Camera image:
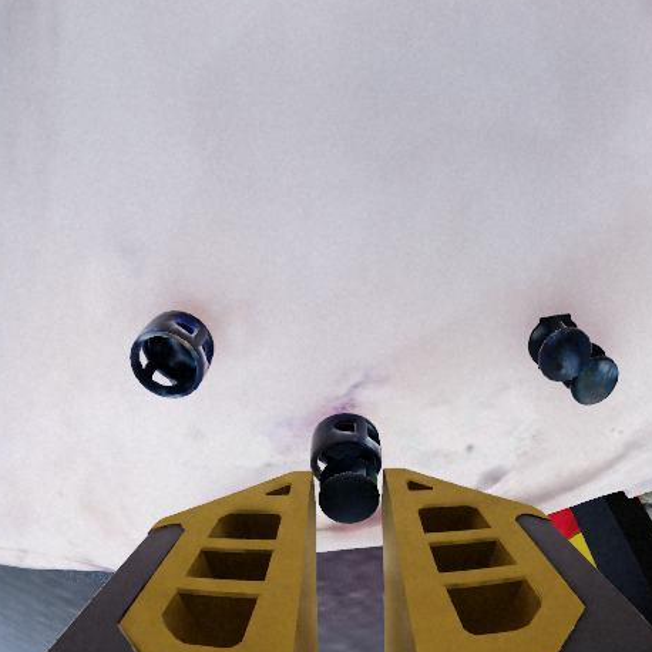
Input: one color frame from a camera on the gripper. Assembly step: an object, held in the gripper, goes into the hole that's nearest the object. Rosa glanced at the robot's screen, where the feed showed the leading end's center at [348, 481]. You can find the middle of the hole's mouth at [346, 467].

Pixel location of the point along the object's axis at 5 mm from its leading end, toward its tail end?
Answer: [348, 494]
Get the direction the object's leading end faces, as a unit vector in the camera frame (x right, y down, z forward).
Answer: [0.02, -0.34, 0.94]
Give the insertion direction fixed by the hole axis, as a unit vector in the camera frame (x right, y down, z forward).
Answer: [0.02, -0.51, 0.86]
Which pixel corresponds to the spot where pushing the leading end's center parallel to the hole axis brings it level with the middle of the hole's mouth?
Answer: [348, 475]
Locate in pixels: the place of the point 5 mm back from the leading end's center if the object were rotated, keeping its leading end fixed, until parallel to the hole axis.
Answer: [348, 497]
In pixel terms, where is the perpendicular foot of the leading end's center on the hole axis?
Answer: [346, 473]
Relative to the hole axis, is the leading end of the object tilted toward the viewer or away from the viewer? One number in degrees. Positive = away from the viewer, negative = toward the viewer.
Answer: 11.2
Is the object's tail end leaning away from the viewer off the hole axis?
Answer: no
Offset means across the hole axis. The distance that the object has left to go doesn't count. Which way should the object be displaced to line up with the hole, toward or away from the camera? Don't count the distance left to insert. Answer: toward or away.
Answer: toward
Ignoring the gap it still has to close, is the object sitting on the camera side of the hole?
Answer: No
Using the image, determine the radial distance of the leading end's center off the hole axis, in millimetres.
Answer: 3 mm
